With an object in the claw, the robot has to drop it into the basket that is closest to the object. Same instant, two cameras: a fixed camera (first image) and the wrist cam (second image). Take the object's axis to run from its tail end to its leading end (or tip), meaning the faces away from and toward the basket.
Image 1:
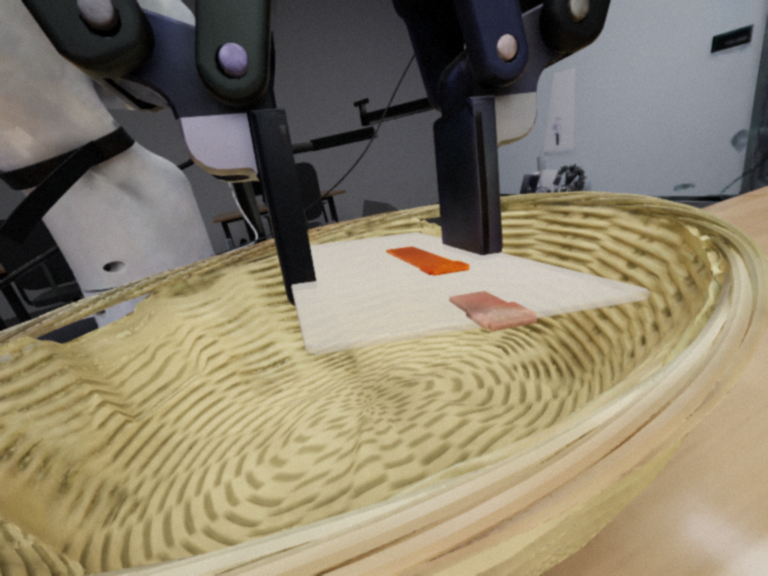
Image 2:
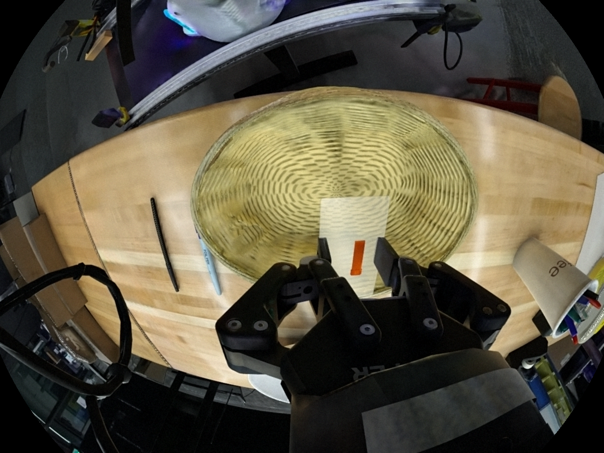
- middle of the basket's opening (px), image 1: x=337, y=275
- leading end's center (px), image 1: x=392, y=265
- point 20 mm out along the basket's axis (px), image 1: x=321, y=211
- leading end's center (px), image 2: x=350, y=252
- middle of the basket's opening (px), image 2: x=338, y=216
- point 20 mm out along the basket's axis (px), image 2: x=340, y=229
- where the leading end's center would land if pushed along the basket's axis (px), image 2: x=350, y=248
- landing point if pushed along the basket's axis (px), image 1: x=397, y=290
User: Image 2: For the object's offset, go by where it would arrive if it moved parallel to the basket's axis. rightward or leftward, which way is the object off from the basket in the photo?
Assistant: rightward
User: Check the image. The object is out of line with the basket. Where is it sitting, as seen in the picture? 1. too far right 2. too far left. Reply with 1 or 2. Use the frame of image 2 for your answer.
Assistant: 1
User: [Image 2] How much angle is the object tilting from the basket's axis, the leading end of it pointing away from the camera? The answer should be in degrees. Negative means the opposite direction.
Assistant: 1.2
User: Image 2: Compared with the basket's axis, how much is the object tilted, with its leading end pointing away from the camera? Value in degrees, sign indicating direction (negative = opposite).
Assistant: 1.2
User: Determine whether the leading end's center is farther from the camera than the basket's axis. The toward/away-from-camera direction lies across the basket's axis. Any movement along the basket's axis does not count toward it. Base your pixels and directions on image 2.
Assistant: yes
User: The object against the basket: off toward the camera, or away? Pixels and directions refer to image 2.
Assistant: away
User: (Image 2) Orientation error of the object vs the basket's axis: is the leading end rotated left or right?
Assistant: left
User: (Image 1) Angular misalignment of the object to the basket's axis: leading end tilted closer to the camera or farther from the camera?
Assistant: closer
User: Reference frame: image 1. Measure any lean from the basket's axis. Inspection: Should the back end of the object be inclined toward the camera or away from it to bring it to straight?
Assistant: The back end should be inclined 4.0° toward the camera.
